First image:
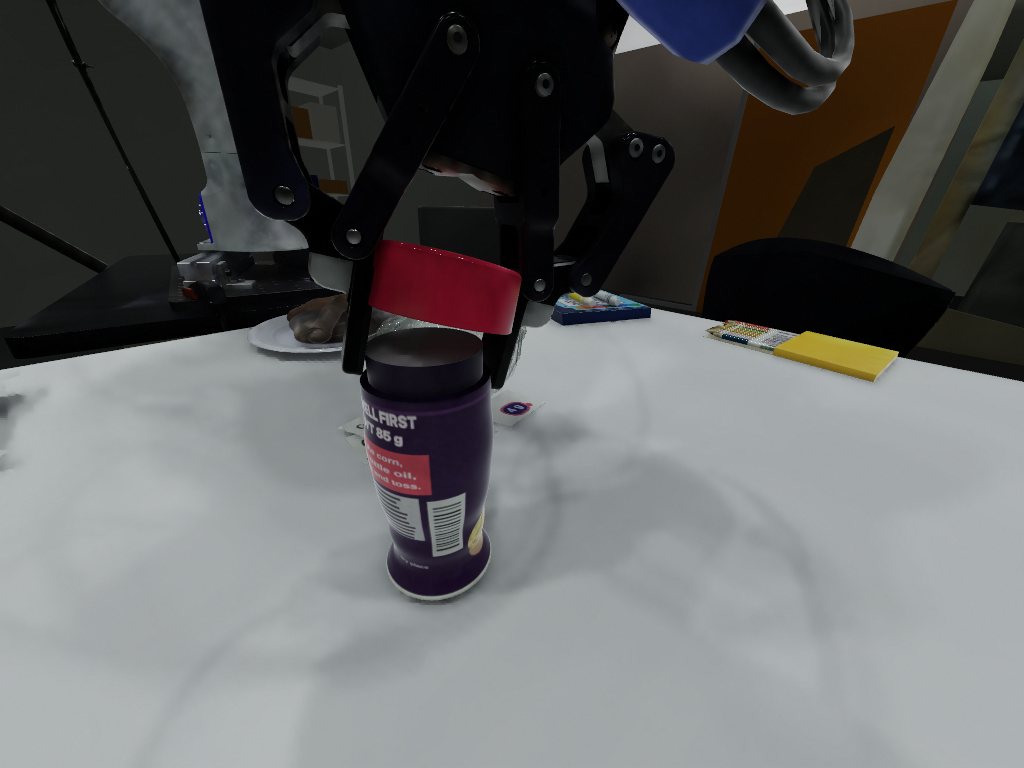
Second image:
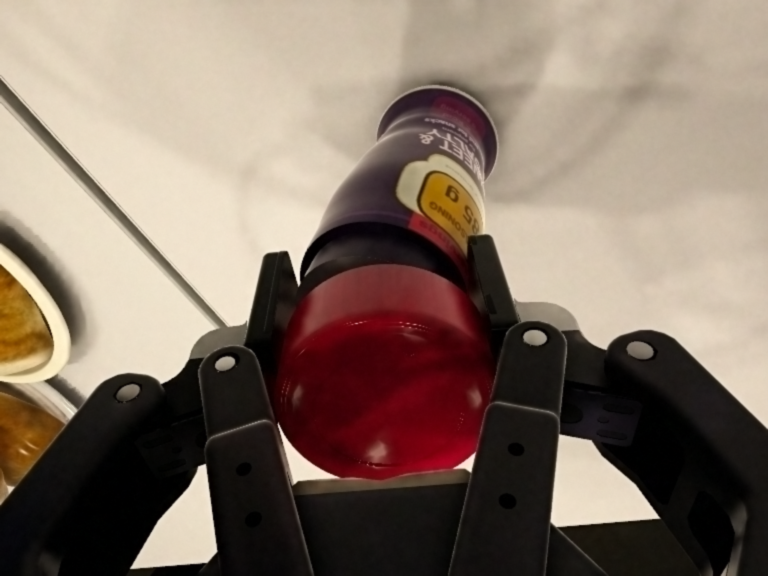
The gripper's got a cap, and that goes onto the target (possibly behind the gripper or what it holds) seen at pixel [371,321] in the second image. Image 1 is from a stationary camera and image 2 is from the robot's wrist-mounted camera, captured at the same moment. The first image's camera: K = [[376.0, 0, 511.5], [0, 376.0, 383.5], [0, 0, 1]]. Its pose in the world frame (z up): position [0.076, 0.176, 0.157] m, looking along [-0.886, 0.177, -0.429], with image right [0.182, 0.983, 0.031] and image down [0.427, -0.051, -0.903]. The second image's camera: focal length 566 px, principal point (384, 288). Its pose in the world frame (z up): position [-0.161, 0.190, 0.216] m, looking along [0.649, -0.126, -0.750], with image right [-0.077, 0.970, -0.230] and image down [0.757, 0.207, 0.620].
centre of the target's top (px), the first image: (425, 344)
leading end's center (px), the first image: (441, 318)
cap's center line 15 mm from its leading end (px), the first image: (449, 275)
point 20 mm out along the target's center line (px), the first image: (421, 288)
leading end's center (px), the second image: (386, 353)
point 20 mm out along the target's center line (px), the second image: (350, 378)
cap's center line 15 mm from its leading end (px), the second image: (387, 393)
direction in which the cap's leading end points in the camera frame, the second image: [-0.01, -0.50, 0.86]
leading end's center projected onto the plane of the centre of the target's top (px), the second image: (394, 327)
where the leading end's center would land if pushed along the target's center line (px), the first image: (443, 343)

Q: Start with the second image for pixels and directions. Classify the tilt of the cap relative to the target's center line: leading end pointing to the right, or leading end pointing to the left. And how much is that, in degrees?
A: 11° left

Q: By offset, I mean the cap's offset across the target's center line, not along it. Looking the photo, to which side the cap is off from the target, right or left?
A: Right

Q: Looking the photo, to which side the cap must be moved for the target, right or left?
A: Left

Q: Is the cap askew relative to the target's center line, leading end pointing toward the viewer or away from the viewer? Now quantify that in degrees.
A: 13° away

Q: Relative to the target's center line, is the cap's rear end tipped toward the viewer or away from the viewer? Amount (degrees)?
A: 13° toward

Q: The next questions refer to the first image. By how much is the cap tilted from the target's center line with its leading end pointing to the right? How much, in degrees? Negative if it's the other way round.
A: -13

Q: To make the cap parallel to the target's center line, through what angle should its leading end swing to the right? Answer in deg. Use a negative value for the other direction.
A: 13
